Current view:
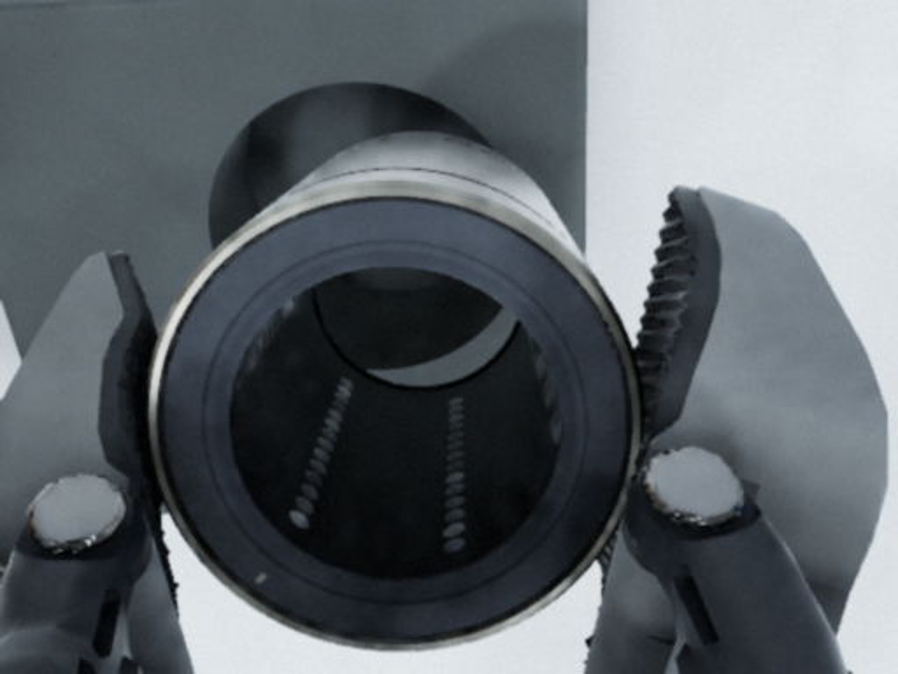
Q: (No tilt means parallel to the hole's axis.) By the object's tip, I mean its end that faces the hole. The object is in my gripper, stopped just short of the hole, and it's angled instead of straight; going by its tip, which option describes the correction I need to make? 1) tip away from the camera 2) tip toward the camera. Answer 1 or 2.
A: 2
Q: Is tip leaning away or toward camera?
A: away
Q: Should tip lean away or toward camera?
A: toward
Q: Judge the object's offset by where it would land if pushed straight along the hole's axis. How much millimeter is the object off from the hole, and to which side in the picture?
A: 11.0 mm to the right
